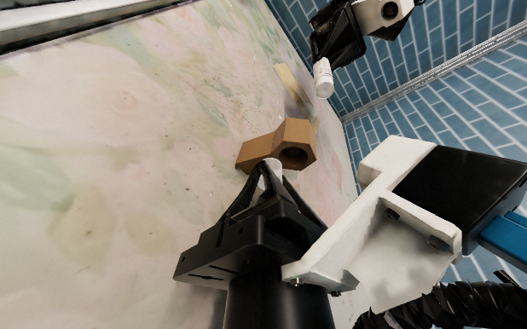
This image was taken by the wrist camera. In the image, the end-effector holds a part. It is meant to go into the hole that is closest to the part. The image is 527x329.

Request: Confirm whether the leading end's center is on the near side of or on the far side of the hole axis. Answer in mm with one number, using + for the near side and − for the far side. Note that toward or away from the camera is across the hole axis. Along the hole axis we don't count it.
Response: -10.9
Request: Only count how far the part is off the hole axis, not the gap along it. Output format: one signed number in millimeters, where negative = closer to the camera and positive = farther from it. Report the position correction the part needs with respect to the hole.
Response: -10.9
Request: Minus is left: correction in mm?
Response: 23.2 mm
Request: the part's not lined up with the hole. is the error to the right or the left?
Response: to the left
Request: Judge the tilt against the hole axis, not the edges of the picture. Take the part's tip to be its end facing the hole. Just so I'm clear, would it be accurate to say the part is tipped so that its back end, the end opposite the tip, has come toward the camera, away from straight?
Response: Yes
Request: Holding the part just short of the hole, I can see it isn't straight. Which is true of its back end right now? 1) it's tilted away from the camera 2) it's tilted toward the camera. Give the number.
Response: 2
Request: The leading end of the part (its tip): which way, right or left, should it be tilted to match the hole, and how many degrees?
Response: Right, 7°
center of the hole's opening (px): [293, 157]
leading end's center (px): [270, 166]
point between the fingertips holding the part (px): [270, 171]
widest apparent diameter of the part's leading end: 23 px
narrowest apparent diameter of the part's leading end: 16 px
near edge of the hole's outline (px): [295, 146]
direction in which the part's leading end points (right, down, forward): [0.02, -0.72, 0.70]
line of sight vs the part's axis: 45°
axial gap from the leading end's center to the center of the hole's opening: 7.4 mm
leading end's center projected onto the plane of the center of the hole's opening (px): [271, 161]
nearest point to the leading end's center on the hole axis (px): [292, 162]
